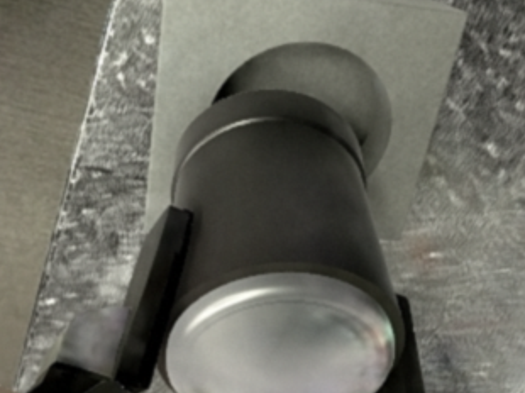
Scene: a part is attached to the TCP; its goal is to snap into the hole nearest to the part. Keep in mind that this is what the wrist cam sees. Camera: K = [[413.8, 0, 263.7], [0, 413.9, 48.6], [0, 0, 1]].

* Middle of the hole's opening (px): (301, 132)
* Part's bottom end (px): (268, 171)
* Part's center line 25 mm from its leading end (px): (271, 219)
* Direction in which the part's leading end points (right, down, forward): [-0.04, -0.39, 0.92]
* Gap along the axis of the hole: 10 mm
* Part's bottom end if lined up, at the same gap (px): (306, 144)
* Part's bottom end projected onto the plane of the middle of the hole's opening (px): (264, 157)
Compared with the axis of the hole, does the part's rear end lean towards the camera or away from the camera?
Away
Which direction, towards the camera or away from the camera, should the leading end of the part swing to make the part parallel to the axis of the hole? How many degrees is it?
4° away
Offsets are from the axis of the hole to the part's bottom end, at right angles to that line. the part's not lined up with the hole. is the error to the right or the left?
to the left
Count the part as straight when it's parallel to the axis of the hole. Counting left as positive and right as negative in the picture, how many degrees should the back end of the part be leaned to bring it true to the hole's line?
-5°
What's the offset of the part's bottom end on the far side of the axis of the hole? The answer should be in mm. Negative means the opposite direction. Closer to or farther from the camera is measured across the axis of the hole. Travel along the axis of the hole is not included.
6
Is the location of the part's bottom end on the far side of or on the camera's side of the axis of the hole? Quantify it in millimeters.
6 mm to the far side
